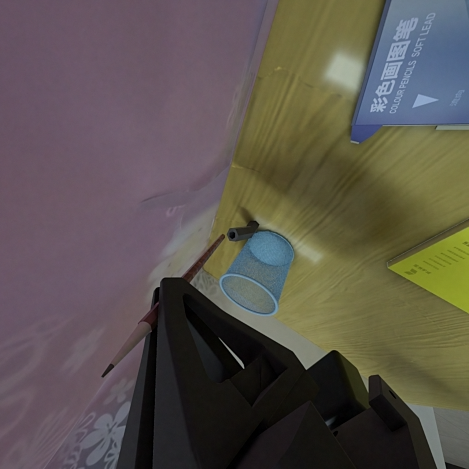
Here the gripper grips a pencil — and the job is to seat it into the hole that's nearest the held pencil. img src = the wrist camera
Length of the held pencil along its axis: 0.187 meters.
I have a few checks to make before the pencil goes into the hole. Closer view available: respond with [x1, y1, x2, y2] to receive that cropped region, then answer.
[160, 180, 260, 280]
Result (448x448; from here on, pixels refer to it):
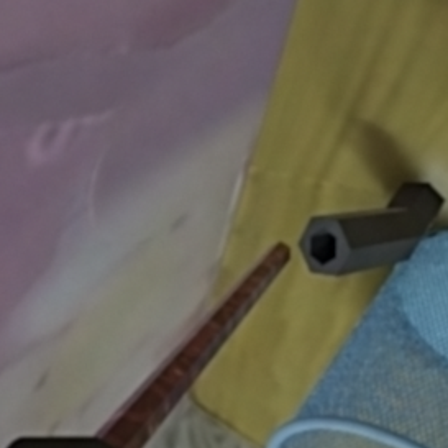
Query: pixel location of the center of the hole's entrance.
(323, 246)
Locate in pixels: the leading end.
(280, 252)
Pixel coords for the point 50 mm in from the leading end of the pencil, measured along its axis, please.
(236, 304)
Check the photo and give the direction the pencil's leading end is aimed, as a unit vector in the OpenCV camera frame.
[0.15, -0.24, 0.96]
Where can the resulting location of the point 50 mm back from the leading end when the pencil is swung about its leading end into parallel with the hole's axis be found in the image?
(150, 274)
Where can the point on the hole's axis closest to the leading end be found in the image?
(287, 252)
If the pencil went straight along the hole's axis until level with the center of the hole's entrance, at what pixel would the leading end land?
(316, 246)
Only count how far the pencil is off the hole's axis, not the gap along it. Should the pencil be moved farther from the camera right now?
No
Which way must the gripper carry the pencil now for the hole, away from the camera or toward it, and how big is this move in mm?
Toward the camera, 2.7 mm.
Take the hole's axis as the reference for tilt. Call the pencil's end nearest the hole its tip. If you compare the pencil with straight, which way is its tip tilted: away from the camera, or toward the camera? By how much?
Away from the camera, 26 degrees
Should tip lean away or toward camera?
toward
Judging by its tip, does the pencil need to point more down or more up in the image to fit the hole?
down
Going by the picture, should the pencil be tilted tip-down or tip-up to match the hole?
tip-down
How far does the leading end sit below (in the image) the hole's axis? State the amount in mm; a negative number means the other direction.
-0.4
